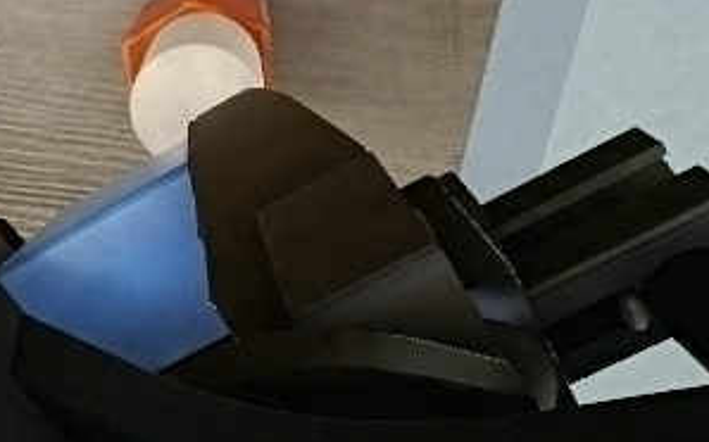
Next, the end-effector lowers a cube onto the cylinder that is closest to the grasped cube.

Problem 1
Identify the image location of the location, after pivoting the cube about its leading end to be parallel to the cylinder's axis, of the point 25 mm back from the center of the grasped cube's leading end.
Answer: [157, 350]
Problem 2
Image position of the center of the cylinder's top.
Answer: [197, 110]
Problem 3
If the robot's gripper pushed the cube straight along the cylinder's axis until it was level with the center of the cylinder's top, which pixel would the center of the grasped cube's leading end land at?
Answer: [189, 148]
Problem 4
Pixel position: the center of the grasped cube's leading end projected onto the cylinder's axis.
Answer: [183, 196]
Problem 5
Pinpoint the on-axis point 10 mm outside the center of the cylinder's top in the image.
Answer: [194, 129]
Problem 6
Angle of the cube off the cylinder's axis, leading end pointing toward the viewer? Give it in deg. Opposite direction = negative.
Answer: -14
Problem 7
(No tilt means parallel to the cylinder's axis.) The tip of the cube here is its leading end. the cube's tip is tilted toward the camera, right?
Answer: no
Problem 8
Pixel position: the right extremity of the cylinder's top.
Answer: [265, 121]
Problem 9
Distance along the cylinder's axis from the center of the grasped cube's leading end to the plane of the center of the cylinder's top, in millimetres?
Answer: 36.9 mm
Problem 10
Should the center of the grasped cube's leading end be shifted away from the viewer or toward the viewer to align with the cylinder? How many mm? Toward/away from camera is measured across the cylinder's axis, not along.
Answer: toward, 8.9 mm
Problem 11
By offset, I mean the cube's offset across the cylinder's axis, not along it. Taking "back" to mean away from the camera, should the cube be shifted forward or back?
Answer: forward
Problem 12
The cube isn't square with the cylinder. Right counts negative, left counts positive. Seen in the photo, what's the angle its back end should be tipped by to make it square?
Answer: -4°
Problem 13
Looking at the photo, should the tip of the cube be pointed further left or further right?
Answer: It should be pointed further left.
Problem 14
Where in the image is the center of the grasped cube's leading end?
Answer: [174, 243]
